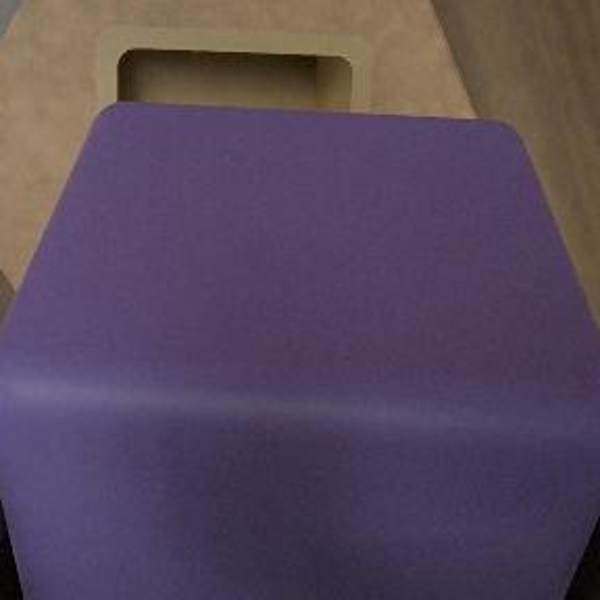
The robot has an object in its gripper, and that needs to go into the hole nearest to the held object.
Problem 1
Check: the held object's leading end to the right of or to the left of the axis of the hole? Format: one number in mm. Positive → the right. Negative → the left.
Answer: -5.3
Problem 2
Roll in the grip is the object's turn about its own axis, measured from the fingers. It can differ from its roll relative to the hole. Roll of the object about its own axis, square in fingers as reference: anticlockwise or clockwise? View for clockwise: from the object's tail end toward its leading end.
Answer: anticlockwise
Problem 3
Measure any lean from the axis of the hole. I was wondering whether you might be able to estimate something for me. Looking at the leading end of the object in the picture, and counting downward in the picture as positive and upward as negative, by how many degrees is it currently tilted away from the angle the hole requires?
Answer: -18°
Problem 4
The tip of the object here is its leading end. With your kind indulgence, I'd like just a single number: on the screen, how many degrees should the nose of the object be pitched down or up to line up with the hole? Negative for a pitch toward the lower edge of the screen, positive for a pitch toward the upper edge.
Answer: -18°
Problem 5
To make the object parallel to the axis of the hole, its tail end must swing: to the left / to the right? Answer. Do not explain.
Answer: right
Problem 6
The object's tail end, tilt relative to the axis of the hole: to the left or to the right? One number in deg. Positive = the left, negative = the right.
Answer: +14
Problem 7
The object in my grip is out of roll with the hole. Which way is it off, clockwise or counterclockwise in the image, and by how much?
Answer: Counterclockwise, by 2°.
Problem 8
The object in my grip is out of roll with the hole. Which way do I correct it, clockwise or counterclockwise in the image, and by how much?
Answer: Clockwise, by 2°.
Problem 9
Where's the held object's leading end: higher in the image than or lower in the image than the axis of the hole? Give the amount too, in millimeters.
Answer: higher, 2.8 mm
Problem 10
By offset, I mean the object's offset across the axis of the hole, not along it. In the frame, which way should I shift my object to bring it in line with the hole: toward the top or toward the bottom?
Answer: bottom
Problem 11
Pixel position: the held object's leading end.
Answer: (296, 273)
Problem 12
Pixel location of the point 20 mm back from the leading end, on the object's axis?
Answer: (292, 399)
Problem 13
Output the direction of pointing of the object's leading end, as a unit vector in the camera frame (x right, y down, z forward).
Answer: [0.06, -0.61, 0.79]
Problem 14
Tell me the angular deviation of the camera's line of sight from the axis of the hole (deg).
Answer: 15°
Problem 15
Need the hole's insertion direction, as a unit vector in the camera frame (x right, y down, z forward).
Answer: [-0.19, -0.33, 0.92]
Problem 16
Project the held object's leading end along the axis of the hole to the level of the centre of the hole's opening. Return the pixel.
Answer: (206, 157)
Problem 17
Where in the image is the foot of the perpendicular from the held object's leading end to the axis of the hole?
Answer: (340, 293)
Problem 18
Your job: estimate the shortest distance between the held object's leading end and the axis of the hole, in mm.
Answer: 6.0 mm
